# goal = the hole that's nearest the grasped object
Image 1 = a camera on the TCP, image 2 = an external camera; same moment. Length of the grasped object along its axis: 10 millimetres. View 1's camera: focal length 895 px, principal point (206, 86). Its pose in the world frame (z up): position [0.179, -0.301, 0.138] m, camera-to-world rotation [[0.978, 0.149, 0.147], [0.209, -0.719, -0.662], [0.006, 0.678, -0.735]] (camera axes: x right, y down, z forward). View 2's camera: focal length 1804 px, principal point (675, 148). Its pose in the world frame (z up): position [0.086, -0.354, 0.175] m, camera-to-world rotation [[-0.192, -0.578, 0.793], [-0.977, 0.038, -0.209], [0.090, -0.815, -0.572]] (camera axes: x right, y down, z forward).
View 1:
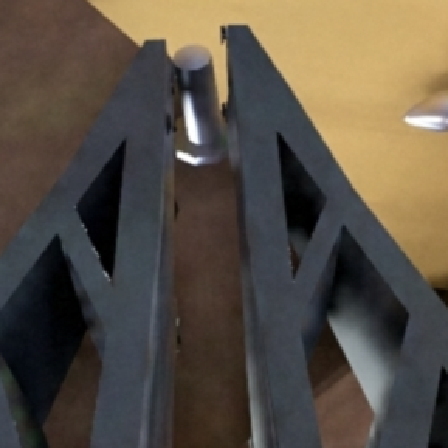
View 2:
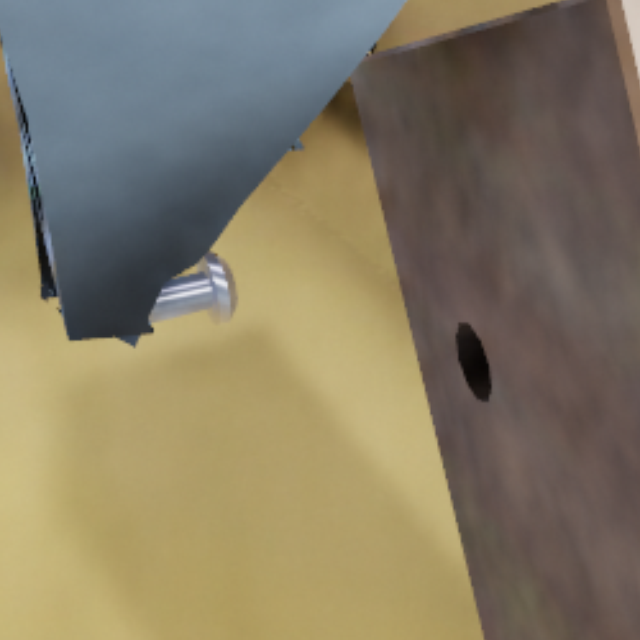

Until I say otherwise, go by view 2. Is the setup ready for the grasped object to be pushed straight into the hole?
No. Move the grasped object 10 mm toward the bottom of the picture and 1 mm nearer to the camera. Then slide it straight in.
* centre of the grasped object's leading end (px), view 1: (207, 147)
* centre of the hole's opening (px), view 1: (146, 212)
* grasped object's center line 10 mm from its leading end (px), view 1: (191, 50)
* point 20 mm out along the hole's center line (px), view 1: (104, 54)
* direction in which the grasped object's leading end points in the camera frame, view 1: [0.11, 0.72, 0.68]
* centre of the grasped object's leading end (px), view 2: (232, 283)
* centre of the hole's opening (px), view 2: (473, 362)
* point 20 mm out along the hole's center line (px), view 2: (213, 442)
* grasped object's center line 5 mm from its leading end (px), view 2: (162, 300)
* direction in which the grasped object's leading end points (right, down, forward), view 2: [0.86, -0.21, 0.46]
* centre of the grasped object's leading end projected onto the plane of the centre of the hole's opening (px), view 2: (432, 229)
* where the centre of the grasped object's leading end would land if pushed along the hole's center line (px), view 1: (229, 267)
